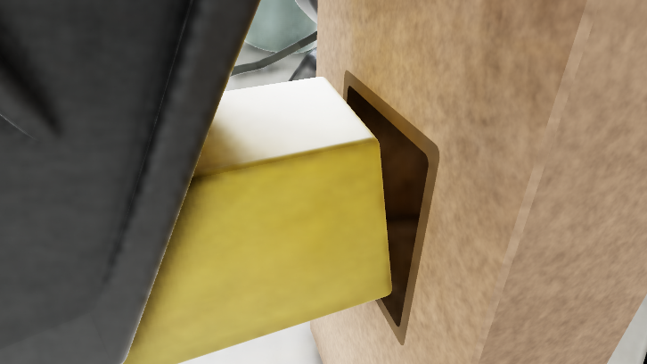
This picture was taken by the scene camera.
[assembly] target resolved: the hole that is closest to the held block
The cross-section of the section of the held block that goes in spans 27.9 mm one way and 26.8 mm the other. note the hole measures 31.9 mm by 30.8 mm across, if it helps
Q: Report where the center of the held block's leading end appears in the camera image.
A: (359,181)
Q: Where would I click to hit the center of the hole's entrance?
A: (372,201)
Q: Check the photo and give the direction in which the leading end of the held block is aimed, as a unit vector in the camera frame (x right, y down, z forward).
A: [0.92, -0.26, 0.30]
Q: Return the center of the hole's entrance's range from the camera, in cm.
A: 7.5 cm
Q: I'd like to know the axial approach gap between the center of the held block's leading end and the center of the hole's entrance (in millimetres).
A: 3.0 mm
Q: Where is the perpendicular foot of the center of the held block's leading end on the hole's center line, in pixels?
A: (355,203)
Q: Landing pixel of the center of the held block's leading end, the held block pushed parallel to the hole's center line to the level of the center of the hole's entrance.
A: (376,180)
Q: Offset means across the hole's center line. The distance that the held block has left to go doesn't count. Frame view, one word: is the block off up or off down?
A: up
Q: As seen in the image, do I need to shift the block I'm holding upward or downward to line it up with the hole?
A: downward
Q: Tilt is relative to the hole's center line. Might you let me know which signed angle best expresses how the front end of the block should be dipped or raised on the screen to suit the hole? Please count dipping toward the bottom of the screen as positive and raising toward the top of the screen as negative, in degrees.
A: +8.0°
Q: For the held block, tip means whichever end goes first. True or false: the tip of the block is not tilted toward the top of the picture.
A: False
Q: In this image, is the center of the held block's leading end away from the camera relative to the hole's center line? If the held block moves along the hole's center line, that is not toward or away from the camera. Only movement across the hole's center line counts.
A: no
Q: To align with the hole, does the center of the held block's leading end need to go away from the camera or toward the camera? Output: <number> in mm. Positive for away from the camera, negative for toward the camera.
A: 2.9
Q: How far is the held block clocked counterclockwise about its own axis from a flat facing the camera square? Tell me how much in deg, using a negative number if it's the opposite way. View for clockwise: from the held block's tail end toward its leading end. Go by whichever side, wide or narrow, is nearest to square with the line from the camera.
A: -30.9
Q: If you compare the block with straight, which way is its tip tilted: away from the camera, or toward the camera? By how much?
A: Toward the camera, 8.2 degrees
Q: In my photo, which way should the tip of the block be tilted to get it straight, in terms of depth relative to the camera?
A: Away from the camera
